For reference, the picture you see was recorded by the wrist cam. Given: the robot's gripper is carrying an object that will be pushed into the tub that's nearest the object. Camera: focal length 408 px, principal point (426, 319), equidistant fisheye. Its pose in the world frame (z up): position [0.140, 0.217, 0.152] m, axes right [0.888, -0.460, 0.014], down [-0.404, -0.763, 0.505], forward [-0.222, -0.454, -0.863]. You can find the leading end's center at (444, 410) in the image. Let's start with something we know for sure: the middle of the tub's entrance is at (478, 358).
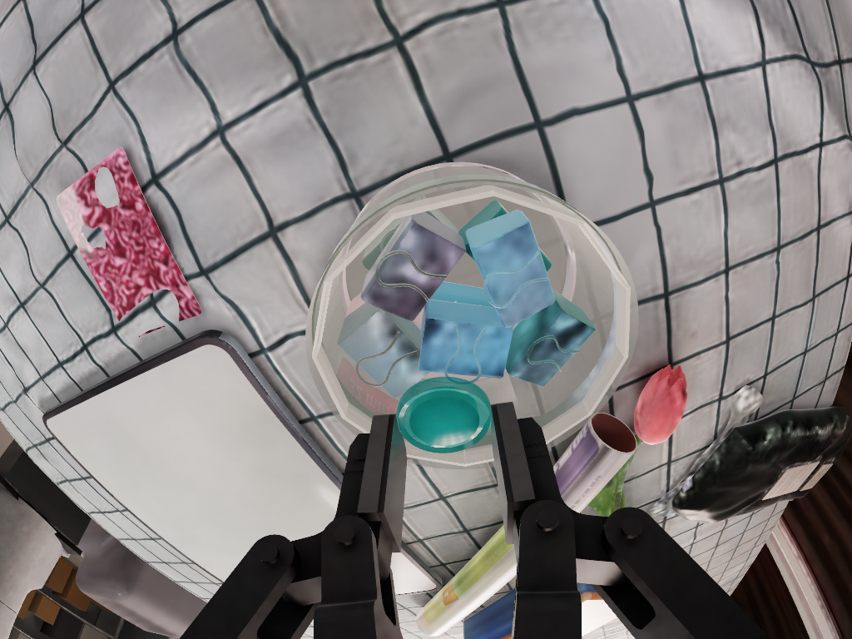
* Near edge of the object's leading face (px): (437, 373)
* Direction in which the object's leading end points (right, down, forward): [0.01, -0.51, 0.86]
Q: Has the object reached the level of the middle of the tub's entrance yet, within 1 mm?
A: Yes
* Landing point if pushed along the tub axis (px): (444, 409)
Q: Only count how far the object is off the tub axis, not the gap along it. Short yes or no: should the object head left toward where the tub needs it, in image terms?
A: No
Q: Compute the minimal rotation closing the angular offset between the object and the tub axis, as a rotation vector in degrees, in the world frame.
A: [0, 1, 0]
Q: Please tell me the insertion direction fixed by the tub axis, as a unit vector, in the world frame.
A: [0.00, 0.00, -1.00]
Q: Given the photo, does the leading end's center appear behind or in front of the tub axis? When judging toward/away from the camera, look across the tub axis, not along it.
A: Behind
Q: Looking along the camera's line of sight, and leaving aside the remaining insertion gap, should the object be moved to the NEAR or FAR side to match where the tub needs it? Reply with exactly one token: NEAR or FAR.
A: NEAR
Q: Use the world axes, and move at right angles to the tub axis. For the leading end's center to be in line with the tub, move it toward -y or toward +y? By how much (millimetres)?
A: +y, 13 mm
